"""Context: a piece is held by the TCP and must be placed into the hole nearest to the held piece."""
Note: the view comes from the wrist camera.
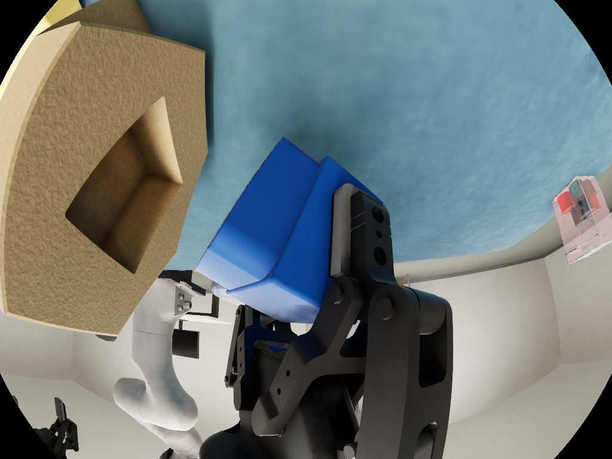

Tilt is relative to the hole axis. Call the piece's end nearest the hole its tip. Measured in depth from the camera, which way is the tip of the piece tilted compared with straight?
Toward the camera

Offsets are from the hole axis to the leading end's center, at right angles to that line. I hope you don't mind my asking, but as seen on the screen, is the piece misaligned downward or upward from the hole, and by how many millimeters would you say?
Upward, 8.1 mm

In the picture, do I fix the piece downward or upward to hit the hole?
Fix it downward in the picture.

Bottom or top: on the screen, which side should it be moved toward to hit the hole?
bottom

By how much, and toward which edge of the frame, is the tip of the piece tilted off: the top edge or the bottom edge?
14° toward the top edge

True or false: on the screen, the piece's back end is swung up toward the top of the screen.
False

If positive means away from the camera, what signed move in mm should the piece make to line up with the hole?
-7.0 mm

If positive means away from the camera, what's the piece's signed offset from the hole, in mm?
+7.0 mm
